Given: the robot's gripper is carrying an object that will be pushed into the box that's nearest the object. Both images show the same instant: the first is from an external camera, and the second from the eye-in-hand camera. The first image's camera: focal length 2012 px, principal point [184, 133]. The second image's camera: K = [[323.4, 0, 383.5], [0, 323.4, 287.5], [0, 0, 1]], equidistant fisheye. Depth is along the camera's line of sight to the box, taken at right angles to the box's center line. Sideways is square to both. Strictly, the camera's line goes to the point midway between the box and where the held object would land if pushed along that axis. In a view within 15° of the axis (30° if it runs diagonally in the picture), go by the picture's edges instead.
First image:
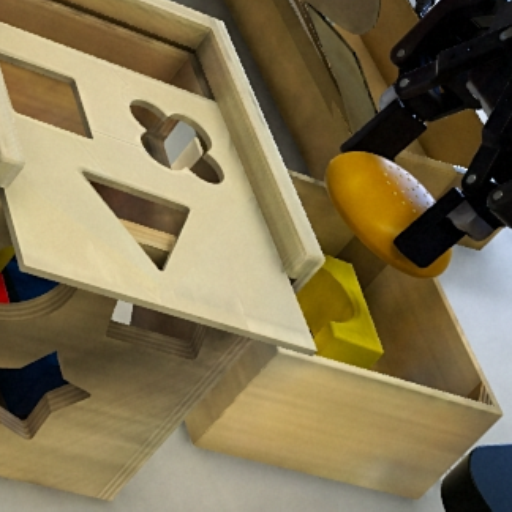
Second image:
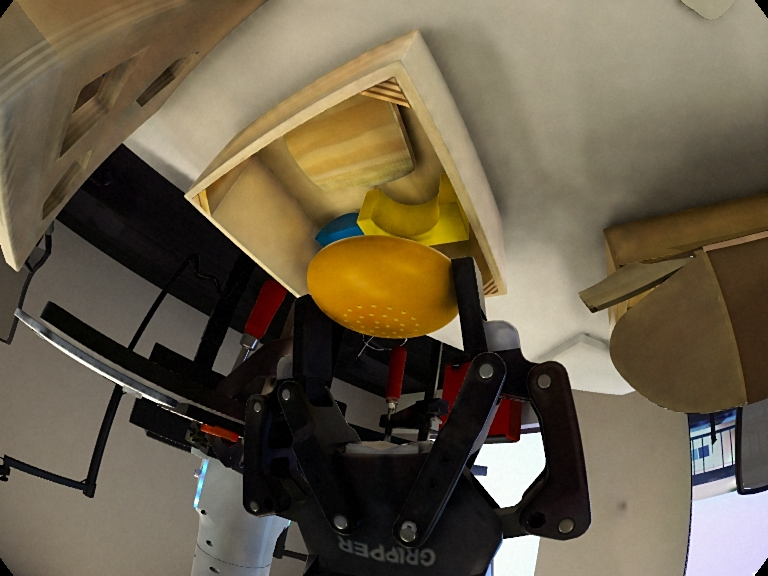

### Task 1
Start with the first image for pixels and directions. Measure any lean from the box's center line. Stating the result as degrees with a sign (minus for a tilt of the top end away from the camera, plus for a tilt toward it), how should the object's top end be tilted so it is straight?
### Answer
+3.4°
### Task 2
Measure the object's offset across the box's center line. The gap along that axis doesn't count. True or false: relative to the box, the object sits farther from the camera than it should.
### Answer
True
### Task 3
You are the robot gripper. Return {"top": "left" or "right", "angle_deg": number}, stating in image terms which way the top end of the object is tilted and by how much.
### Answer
{"top": "right", "angle_deg": 3.3}
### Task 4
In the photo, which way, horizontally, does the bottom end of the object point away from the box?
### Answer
Left
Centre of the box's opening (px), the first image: [347, 274]
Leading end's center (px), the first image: [380, 222]
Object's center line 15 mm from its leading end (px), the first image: [402, 200]
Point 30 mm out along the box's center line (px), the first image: [388, 229]
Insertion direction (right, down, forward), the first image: [-0.56, 0.69, 0.45]
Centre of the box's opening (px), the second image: [344, 242]
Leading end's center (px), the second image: [387, 281]
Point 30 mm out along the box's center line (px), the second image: [327, 292]
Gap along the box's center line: 18.6 mm
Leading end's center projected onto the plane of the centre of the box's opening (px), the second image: [393, 251]
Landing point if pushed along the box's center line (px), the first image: [356, 249]
